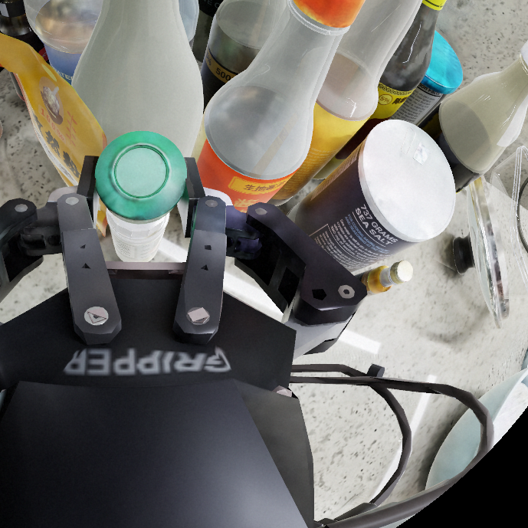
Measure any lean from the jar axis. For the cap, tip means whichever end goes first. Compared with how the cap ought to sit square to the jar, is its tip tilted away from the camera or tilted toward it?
Away from the camera

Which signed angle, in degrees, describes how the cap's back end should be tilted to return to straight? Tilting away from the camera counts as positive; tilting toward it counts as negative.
+7°

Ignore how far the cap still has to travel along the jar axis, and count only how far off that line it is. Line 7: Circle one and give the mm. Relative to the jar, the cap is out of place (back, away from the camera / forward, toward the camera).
Forward, toward the camera, 1.8 mm

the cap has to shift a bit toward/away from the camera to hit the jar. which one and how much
away, 1.8 mm

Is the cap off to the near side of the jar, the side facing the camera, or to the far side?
near
